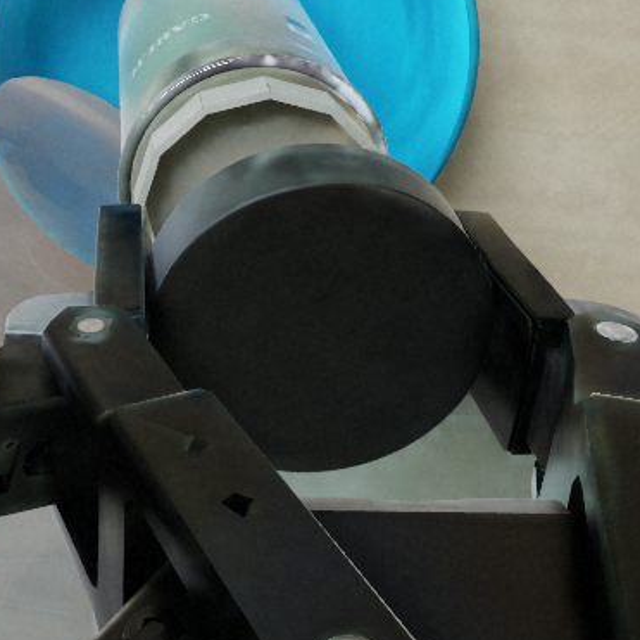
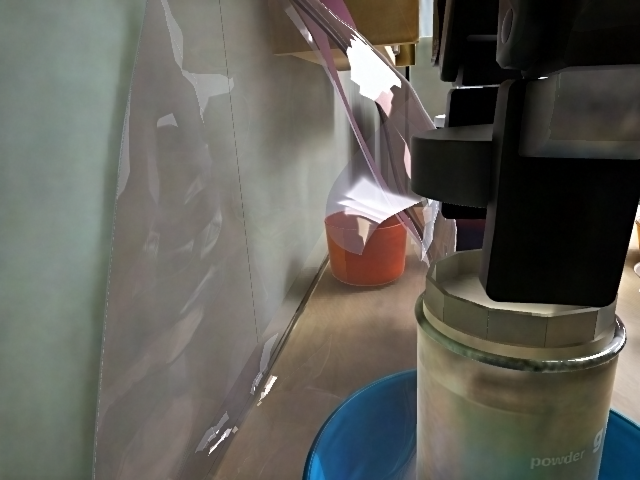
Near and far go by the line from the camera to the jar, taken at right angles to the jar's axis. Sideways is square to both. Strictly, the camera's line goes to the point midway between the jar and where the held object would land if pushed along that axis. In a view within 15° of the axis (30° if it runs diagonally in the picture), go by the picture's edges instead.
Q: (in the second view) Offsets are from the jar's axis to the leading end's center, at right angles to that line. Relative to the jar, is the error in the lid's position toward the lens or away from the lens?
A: Toward the lens
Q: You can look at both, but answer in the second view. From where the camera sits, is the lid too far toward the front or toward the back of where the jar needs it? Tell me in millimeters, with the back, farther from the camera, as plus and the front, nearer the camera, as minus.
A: -4 mm
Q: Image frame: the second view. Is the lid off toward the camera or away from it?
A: toward
